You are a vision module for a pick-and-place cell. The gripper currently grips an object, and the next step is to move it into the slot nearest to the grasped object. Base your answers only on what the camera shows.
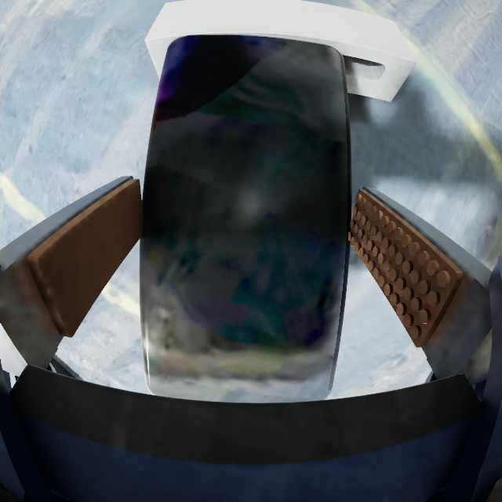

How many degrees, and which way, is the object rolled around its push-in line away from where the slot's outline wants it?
2° clockwise.
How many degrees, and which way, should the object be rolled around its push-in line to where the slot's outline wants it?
2° counterclockwise.
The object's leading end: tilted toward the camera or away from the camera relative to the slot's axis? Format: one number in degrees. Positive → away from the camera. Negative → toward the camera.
-12
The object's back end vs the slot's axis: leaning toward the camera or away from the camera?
away
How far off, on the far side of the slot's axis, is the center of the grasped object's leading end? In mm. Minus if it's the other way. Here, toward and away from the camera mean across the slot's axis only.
-18.1
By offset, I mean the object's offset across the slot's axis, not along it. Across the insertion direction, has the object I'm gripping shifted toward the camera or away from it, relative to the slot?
It has shifted toward the camera.
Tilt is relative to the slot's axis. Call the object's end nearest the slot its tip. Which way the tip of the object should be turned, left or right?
It should be turned to the left.
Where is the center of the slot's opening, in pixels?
(310, 59)
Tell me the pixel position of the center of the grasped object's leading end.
(256, 39)
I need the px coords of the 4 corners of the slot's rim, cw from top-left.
(228, 44), (387, 65), (378, 81), (229, 64)
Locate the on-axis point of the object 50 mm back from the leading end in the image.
(251, 133)
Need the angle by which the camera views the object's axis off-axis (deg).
46 degrees
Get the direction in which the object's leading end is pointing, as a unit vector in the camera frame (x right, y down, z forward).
[0.05, -1.00, -0.05]
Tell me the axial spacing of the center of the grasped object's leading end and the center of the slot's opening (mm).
5.4 mm
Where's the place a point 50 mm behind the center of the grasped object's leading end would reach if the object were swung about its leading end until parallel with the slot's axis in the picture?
(253, 118)
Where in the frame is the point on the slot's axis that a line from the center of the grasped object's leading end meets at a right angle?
(311, 65)
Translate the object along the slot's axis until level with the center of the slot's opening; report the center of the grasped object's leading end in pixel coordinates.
(257, 33)
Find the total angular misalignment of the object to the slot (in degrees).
13 degrees
